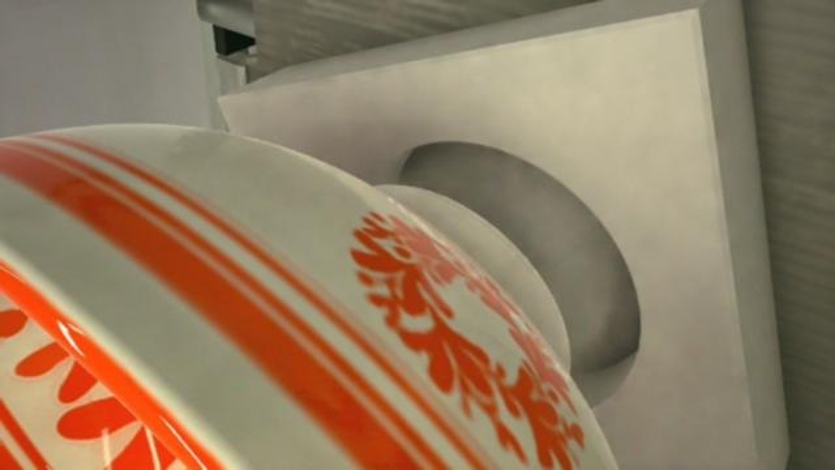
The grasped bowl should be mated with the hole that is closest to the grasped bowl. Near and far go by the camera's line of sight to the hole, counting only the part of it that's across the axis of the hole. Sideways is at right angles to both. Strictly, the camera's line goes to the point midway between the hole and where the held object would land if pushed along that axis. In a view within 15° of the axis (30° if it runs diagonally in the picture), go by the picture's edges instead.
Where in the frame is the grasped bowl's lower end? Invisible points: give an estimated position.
(443, 305)

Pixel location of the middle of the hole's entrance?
(482, 290)

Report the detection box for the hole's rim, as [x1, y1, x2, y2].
[356, 142, 640, 417]

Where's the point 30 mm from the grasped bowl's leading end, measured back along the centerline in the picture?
(327, 428)

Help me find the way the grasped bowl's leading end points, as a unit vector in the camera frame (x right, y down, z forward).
[0.58, -0.53, 0.62]

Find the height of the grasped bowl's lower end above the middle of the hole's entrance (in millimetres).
3.2 mm

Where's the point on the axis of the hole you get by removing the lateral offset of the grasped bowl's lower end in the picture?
(473, 300)

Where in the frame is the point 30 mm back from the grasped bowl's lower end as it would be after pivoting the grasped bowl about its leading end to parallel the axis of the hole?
(333, 419)

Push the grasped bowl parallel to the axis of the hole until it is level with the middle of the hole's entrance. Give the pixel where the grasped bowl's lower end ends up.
(453, 295)

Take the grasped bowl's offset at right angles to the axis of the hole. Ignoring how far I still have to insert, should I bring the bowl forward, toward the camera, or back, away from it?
I should bring it forward.

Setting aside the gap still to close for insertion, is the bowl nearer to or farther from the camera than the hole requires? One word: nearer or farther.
farther

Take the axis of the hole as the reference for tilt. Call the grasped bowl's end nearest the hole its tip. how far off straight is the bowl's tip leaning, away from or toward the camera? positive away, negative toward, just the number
-6°

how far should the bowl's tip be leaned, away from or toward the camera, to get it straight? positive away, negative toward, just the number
+6°

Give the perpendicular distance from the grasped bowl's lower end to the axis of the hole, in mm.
6.7 mm
